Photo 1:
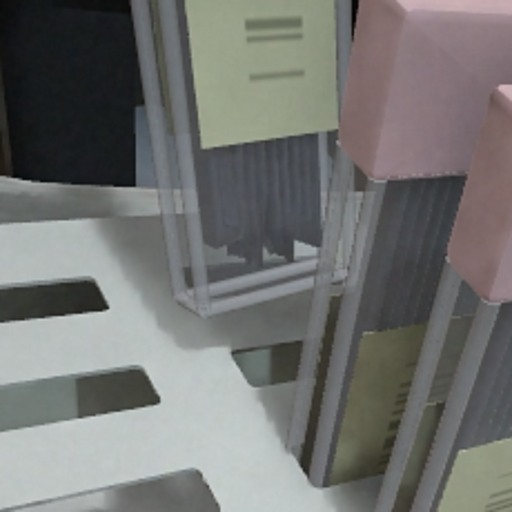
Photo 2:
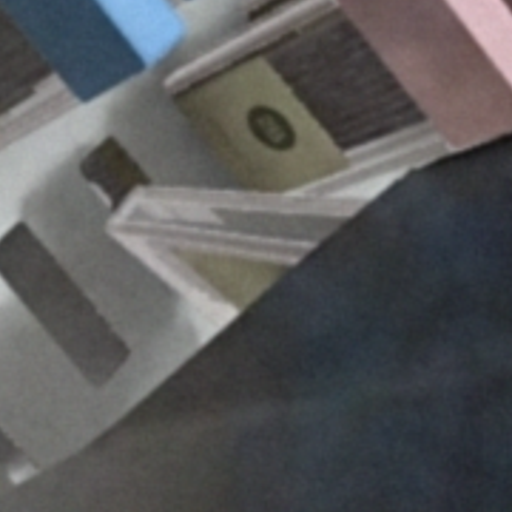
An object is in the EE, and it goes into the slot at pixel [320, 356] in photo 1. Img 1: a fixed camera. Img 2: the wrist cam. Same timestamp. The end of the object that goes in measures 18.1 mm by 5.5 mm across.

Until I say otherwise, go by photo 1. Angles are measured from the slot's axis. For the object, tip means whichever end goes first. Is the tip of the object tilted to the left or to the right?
The tip is tilted to the right.
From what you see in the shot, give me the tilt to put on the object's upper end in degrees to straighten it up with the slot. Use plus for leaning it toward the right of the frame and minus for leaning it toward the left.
11°
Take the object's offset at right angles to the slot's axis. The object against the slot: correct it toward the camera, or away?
toward the camera
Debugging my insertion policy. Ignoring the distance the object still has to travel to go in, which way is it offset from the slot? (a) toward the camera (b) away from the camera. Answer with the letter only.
b
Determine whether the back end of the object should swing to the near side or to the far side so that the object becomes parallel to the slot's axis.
Near side
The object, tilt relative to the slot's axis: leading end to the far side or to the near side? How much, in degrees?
Near side, 13°
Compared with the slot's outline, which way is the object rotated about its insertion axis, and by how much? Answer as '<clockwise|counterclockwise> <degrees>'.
counterclockwise 11
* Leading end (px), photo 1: (269, 290)
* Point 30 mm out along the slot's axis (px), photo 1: (374, 58)
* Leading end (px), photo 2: (184, 264)
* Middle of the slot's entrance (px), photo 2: (148, 216)
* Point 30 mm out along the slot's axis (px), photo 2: (322, 147)
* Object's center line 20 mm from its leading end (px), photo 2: (268, 279)
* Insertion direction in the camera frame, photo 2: [-0.46, 0.12, 0.88]
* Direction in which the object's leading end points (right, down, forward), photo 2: [-0.30, -0.11, 0.95]
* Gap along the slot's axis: 6.1 mm
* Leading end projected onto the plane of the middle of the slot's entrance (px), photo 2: (153, 274)
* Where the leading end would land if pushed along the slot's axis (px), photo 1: (263, 340)
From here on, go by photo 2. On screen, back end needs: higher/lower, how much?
Higher, 9°
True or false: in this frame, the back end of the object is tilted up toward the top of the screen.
False
